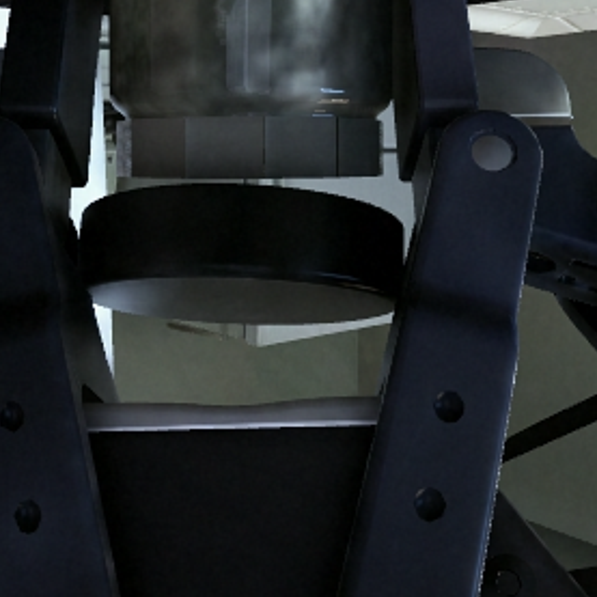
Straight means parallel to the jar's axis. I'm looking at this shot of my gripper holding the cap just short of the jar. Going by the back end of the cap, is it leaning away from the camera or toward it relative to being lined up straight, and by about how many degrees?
Toward the camera, 18°
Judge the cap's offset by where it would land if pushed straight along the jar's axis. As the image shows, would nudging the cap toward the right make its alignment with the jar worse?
No
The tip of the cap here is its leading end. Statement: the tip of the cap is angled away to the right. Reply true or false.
true
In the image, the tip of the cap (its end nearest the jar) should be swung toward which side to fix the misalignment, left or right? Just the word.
left
